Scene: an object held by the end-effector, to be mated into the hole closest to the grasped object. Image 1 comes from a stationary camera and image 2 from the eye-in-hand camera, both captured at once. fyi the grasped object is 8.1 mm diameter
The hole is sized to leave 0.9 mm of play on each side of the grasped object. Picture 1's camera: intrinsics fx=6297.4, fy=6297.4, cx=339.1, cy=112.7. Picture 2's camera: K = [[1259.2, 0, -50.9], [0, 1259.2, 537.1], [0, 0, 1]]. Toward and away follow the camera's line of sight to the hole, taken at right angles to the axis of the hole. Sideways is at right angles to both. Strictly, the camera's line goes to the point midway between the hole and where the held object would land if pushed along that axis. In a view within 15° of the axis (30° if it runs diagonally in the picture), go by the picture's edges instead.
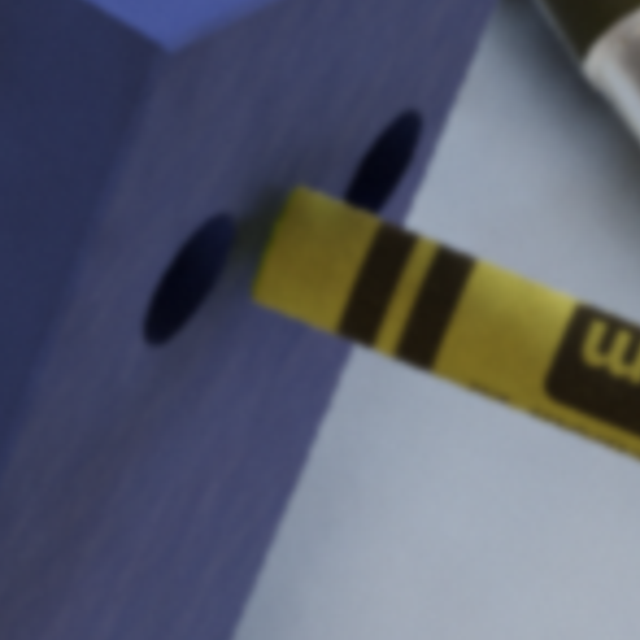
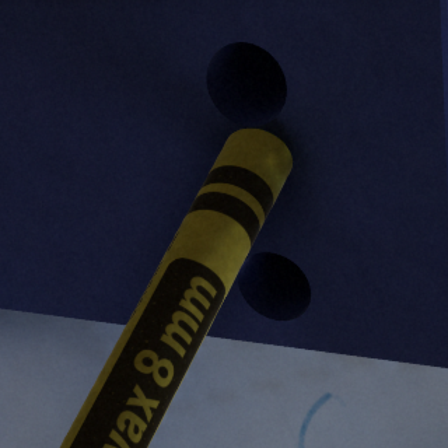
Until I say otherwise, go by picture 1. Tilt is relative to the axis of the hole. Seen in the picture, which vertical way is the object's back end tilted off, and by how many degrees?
Up, 9°

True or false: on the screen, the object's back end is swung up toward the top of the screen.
True

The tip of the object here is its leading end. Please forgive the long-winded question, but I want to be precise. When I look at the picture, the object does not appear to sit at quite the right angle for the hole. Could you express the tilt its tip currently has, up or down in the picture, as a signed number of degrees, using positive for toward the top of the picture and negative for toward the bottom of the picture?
-9°

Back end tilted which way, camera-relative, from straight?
Away from the camera.

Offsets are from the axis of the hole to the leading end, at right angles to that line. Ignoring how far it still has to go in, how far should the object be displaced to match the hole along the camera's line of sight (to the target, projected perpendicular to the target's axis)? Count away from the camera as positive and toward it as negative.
-5.7 mm

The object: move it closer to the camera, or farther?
Closer

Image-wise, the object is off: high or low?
High

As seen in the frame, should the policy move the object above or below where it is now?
Below
